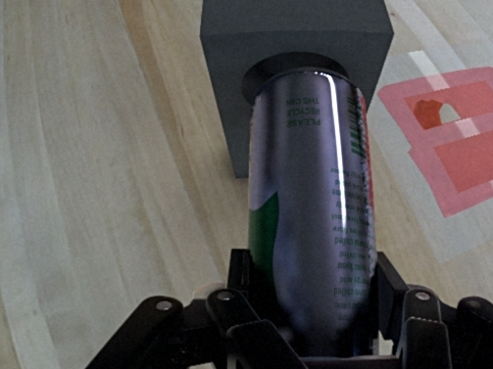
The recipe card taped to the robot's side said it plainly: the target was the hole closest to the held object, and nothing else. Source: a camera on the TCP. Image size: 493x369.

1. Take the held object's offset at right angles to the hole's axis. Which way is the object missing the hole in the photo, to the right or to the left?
It's missing it to the right.
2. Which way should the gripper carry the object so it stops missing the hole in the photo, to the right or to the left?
It should carry it to the left.
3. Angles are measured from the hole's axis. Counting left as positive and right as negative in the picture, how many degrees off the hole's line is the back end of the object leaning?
3°
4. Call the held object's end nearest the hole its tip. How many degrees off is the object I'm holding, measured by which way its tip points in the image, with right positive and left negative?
3°
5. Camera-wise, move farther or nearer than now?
Farther
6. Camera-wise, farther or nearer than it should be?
Nearer
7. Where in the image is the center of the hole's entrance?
(295, 87)
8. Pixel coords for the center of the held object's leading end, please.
(307, 95)
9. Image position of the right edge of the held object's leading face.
(355, 94)
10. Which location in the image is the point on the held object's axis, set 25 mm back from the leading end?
(309, 140)
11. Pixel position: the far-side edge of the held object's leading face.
(309, 119)
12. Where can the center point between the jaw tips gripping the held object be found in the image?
(306, 266)
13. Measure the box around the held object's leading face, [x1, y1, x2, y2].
[259, 65, 355, 119]
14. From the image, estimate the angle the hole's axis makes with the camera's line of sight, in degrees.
53
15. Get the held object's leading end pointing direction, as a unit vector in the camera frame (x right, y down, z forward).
[0.01, -0.99, 0.17]
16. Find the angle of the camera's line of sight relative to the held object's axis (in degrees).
54
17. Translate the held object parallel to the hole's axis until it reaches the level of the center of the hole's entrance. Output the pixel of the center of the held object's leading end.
(305, 78)
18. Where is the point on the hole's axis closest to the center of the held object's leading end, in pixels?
(297, 104)
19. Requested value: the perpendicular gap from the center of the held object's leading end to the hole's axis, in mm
8.9
